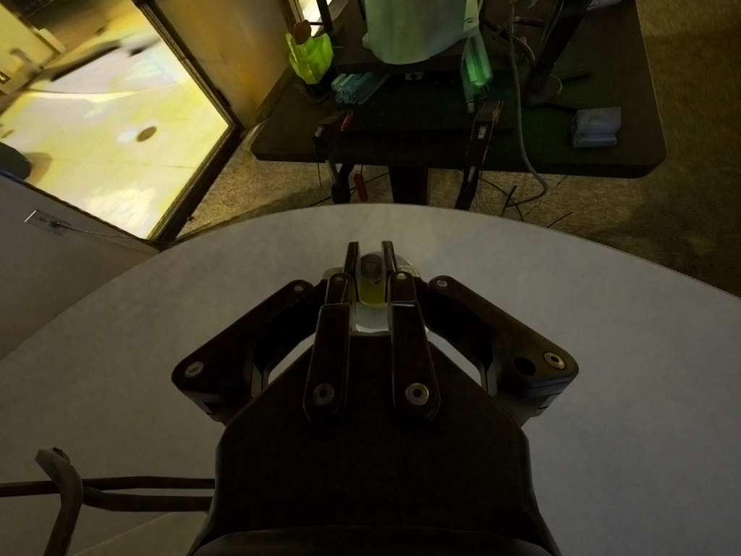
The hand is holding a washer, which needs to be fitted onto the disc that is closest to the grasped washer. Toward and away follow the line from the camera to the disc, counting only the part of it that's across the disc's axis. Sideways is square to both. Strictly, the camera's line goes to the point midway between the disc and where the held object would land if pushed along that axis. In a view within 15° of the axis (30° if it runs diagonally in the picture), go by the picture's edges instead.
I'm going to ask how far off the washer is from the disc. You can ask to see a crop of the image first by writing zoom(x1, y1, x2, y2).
zoom(330, 230, 440, 340)
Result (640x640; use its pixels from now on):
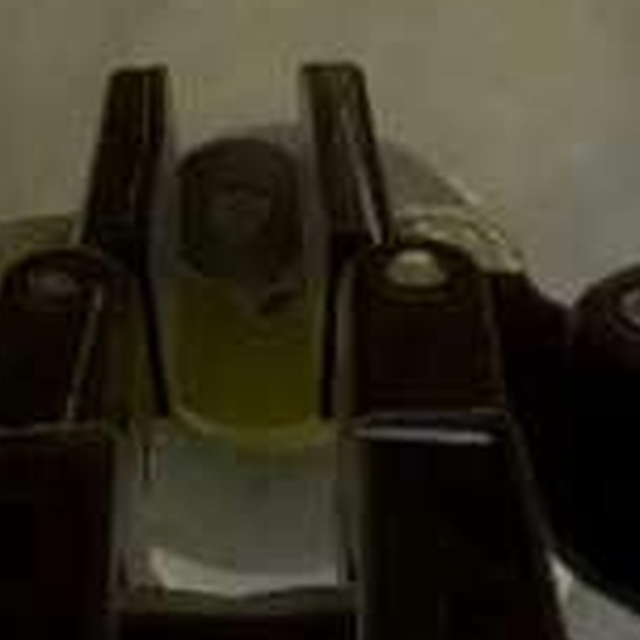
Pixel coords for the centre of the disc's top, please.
(266, 286)
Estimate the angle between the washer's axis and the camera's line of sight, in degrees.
23
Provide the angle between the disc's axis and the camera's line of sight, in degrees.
26
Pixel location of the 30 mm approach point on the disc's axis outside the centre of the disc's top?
(211, 172)
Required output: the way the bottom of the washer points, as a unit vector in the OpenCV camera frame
[0.02, 0.34, 0.94]
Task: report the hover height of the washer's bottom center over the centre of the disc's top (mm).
7.2
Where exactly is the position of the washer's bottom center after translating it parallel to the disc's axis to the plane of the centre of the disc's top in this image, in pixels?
(251, 240)
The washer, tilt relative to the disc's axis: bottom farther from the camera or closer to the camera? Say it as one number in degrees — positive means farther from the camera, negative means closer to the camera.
8
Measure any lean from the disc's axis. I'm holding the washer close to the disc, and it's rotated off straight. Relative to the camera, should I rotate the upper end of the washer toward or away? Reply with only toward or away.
away
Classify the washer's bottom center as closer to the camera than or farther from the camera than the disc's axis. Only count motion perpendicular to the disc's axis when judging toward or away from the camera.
farther
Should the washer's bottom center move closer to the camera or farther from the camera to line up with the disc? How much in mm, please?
6.6 mm closer
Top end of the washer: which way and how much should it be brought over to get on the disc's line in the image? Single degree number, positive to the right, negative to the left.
-9°
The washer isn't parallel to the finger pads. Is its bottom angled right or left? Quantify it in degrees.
Hard to tell from this view: somewhere between 7° left and 52° right. I'd look again from closer, or from another side.
